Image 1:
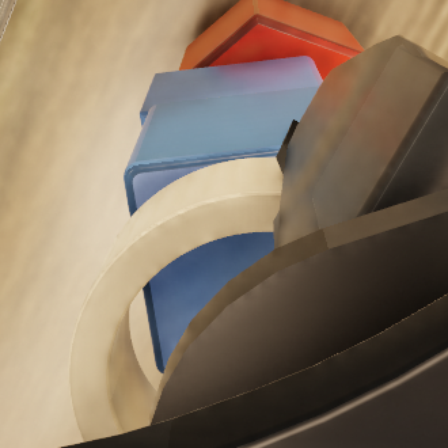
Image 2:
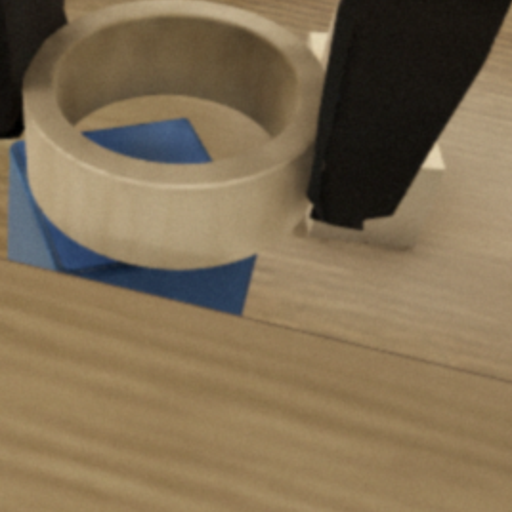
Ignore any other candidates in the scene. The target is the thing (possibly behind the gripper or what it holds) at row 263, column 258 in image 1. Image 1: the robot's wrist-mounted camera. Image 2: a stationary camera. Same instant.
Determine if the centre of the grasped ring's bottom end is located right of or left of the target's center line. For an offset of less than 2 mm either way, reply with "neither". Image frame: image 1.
neither

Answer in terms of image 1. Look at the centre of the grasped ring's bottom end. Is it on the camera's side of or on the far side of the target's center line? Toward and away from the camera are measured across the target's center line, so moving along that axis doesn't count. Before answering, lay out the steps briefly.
Image 1: leading end at (263, 317), target at (258, 263)
Image 2: leading end at (169, 166), target at (129, 188)
Let g be the gap along the axis, d the offset away from image 1's camera, and s the offset to the right in image 1
s ≈ 0.2 mm
In image 1 it looks 6.6 mm out along the axis: 0.43 g + 0.9 d = 6.6
In image 2 it looks 3.9 mm out along the axis: 0.75 g + 0.22 d + 0.62 s = 3.9
Solving: g = 3.4 mm, d = 5.7 mm
So: Far side

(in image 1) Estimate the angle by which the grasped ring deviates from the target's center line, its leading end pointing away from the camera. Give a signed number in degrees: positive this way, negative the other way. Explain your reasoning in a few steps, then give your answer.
If it were straight, the grasped ring would be seen about 29° from end-on
It's seen about 25° from end-on
Its rear end leans 29 - 25 = 4° towards the camera, so its leading end points away from the camera
So: +4

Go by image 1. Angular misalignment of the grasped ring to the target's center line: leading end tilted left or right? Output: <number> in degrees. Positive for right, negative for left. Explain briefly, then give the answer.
Leading end at (263, 317)
10 mm back along its center line: (264, 355)
If it were straight, that would be at (266, 361)
The difference has a component of 1.0 px left
At about 9.05 px/mm, that's 1.0 / 9.05 = 0.1 mm
Its rear end leans asin(0.1 / 10) = 1° that way, so its leading end points right
So: +1
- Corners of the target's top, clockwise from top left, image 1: (117, 165), (368, 136), (384, 351), (156, 382)
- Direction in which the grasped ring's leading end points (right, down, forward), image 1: [-0.08, -0.23, 0.97]
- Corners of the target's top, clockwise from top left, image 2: (5, 138), (189, 113), (266, 243), (58, 279)
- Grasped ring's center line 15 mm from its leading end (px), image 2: (175, 82)
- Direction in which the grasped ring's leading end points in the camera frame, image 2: [0.03, 0.72, 0.69]
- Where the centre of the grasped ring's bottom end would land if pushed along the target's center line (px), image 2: (167, 183)
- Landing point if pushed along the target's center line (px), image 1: (262, 304)
